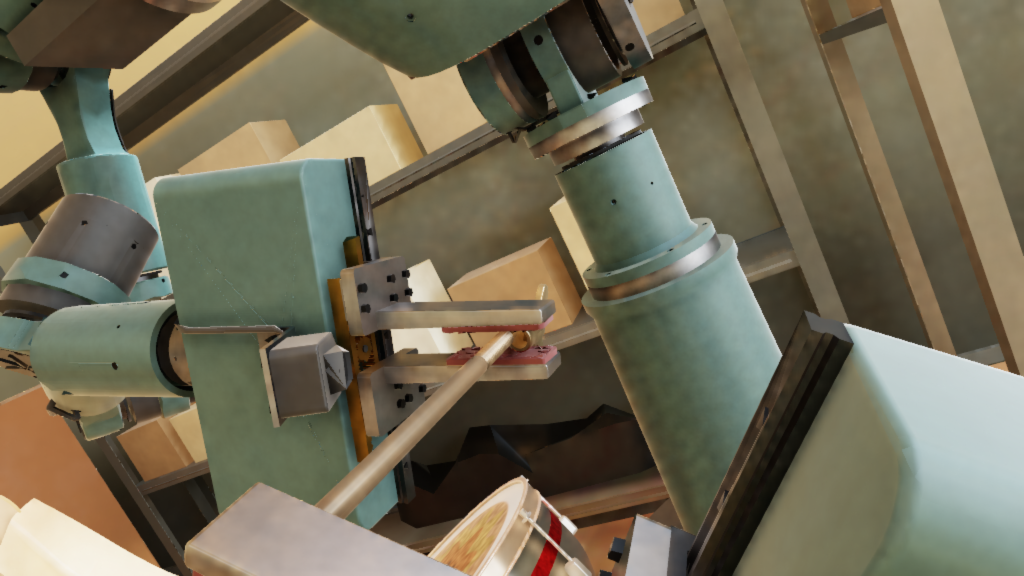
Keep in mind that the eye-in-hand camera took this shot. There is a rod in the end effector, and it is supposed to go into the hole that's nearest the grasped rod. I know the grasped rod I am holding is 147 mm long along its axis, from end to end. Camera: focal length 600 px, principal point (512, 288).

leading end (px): (506, 337)
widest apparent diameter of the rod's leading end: 17 px
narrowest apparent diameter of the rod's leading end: 15 px
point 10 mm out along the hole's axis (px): (510, 347)
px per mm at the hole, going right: 2.6
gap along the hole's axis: 1.2 mm
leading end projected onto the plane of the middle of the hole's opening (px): (507, 336)
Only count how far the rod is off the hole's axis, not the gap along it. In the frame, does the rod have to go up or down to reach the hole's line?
It has to go down in the frame.
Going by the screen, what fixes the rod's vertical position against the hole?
Bring it lower
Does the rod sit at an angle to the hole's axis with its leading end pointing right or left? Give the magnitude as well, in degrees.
right, 1°
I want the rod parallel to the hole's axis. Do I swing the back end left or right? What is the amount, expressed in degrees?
right, 1°
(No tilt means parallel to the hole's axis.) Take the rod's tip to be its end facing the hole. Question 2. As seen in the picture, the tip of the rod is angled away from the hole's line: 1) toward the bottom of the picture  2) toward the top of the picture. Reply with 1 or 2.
2
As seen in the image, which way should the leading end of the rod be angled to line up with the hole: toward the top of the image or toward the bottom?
bottom
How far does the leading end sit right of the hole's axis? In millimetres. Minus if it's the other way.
-4.6
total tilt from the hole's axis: 5°
